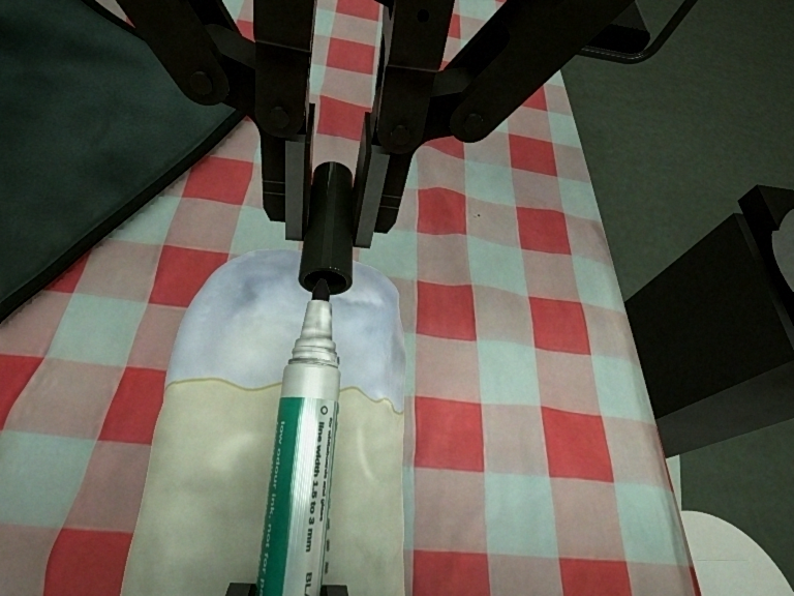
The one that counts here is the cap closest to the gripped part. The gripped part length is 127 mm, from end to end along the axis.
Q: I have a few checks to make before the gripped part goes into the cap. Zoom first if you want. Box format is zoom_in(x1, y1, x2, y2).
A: zoom_in(270, 210, 400, 340)
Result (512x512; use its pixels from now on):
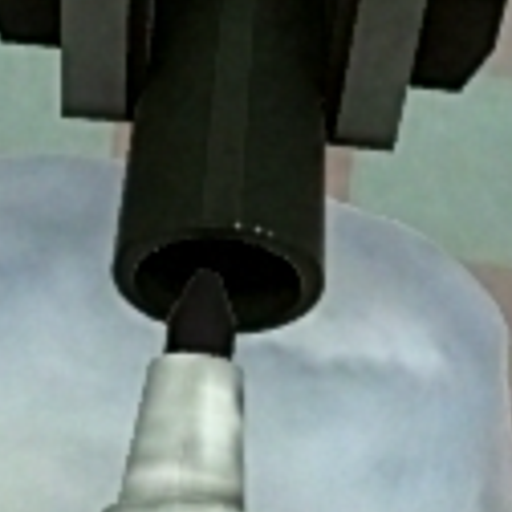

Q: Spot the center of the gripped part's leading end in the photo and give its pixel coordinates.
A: [207, 272]

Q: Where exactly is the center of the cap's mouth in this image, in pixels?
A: [218, 284]

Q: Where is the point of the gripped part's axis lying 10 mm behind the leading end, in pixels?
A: [193, 399]

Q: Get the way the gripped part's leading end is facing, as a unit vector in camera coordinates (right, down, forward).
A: [0.05, -0.95, 0.32]

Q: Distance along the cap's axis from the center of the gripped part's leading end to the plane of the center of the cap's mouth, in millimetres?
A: 1.1 mm

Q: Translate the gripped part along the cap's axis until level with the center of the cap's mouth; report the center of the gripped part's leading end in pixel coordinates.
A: [208, 259]

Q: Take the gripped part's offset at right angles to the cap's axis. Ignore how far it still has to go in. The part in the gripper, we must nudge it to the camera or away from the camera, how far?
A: Away from the camera, 3.5 mm.

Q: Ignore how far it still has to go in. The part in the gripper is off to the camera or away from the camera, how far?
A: To the camera, 3.5 mm.

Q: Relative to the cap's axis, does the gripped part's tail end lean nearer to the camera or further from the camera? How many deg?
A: further, 11°

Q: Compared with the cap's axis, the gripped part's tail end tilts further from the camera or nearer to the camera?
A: further

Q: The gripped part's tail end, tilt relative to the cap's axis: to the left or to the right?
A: left

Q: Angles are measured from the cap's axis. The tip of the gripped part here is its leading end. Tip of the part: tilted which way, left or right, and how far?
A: 2° to the right
